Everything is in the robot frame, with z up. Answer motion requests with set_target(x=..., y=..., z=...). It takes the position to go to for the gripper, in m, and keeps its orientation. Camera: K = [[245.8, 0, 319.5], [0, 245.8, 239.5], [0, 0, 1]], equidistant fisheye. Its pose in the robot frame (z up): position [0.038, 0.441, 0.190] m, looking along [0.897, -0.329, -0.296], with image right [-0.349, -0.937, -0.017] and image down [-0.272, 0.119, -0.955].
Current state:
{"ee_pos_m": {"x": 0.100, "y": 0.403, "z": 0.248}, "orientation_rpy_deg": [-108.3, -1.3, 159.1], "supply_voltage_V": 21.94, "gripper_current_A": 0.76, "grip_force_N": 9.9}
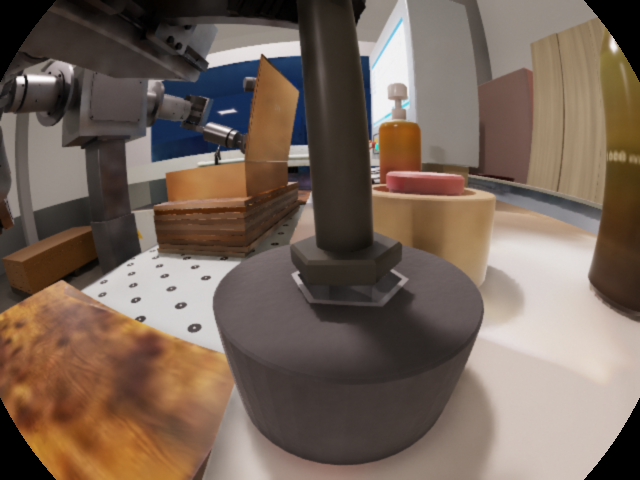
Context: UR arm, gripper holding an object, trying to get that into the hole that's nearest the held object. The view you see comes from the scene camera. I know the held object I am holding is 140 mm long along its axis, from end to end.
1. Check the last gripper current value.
0.76 A
